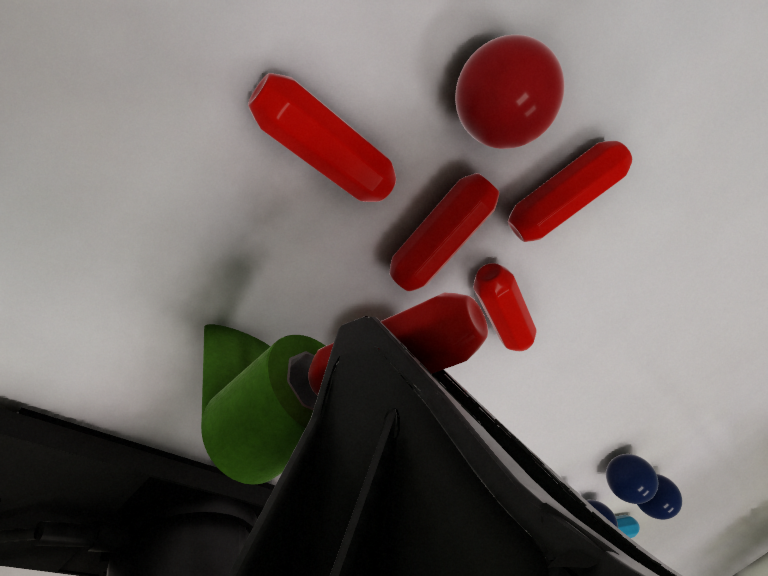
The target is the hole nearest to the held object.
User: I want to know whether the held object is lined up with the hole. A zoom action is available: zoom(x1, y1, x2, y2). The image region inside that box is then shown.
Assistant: zoom(190, 160, 500, 470)
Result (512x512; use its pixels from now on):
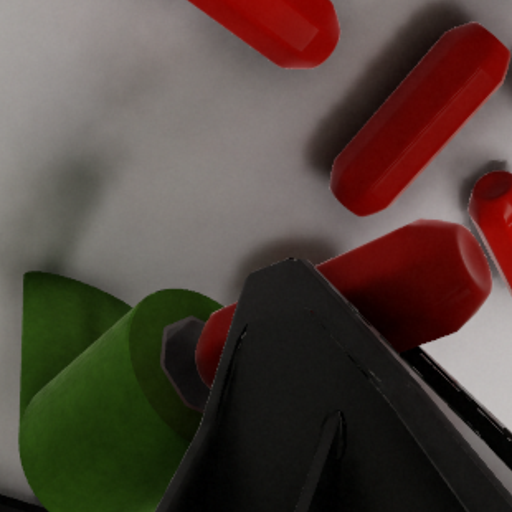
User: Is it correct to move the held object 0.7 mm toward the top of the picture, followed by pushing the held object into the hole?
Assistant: No. Tilt the held object's tail end 12 degrees toward the top of the picture, pivoting on its leading end. Then make that move, and push it straight in.
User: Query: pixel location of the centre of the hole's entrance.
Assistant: [207, 366]
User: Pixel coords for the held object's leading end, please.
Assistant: [216, 363]
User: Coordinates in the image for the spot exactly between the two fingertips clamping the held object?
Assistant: [352, 281]
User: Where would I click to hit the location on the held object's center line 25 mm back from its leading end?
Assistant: [327, 318]
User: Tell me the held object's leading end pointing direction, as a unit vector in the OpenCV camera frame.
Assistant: [-0.79, 0.39, 0.48]
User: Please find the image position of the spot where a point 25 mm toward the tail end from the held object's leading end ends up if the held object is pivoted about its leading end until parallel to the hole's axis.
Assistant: [312, 290]
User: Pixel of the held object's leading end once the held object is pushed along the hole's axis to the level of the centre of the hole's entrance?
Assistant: [209, 369]
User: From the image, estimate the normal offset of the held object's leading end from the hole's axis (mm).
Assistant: 0.7 mm
